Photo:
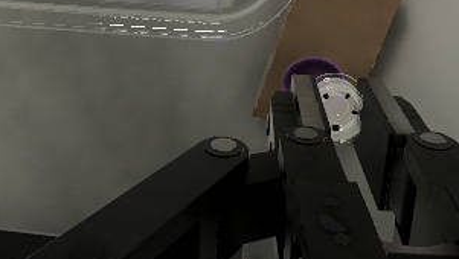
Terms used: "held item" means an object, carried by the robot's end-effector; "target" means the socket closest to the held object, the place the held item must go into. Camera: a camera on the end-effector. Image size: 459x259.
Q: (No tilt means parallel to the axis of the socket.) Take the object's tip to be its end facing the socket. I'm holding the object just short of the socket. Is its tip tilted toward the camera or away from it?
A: Away from the camera.

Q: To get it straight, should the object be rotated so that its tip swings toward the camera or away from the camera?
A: Toward the camera

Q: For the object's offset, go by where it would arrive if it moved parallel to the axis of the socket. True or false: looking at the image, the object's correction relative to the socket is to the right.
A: False

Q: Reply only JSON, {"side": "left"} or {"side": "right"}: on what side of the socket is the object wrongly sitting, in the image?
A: {"side": "right"}

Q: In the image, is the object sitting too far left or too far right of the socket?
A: Right

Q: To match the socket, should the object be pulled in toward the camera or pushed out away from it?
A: Pushed out

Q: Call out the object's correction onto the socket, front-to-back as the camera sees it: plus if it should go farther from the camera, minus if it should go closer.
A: +5.4 mm

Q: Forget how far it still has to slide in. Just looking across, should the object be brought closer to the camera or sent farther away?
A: farther away
